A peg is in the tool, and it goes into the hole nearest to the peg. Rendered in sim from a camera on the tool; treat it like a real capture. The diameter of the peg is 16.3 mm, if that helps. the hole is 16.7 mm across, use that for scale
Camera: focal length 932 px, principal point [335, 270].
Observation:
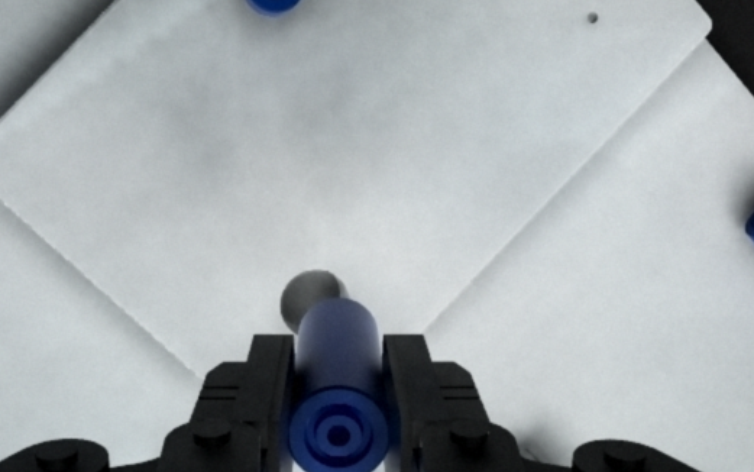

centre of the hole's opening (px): [315, 304]
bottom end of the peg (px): [338, 335]
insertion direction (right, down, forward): [-0.17, -0.15, 0.97]
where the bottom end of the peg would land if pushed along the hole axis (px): [313, 304]
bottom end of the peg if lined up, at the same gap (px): [340, 334]
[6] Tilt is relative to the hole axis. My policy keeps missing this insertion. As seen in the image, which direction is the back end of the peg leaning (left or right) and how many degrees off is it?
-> Left, 10 degrees
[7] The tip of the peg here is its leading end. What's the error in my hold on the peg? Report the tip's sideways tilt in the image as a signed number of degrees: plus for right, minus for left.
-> 10°
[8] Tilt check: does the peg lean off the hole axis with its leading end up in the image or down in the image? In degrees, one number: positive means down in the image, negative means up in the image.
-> -6
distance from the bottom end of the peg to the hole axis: 0.5 mm
